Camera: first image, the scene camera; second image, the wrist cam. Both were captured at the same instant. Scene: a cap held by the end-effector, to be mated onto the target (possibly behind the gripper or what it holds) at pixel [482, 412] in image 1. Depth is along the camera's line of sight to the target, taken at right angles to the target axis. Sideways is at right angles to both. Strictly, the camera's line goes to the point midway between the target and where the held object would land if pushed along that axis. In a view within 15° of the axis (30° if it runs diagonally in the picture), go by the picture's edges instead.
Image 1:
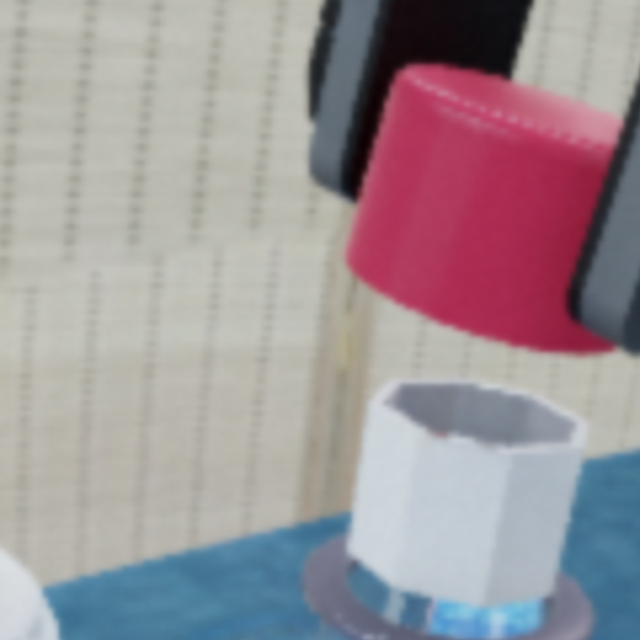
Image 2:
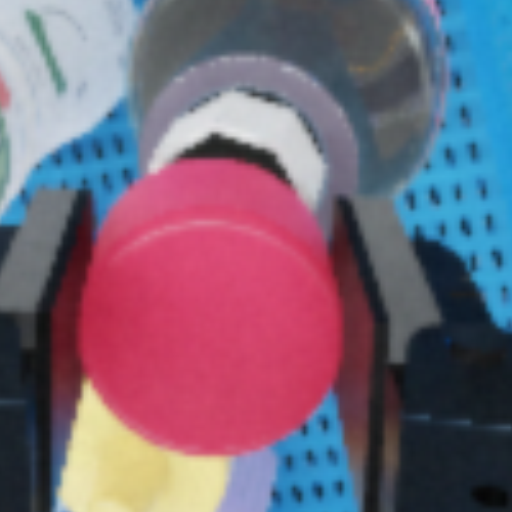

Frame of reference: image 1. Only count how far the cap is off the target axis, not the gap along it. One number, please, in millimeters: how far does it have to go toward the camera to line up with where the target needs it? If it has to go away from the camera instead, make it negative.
-3 mm

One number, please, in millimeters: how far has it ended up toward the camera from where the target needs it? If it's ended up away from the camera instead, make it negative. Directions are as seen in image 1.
+3 mm

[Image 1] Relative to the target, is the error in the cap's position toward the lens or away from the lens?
Toward the lens

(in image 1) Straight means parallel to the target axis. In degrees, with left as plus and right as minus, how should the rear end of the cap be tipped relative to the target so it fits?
+8°

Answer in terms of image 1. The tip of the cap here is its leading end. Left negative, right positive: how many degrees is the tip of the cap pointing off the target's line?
-8°

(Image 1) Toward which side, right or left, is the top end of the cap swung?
right

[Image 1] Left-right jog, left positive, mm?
-2 mm

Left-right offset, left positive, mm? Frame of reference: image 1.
2 mm

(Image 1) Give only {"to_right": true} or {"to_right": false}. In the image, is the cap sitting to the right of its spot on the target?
{"to_right": false}

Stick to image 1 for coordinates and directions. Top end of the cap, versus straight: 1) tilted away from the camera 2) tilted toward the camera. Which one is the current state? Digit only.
2

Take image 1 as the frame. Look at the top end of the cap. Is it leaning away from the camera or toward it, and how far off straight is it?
Toward the camera, 5 degrees

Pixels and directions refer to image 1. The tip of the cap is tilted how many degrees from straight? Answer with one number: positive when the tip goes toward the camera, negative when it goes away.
-5°
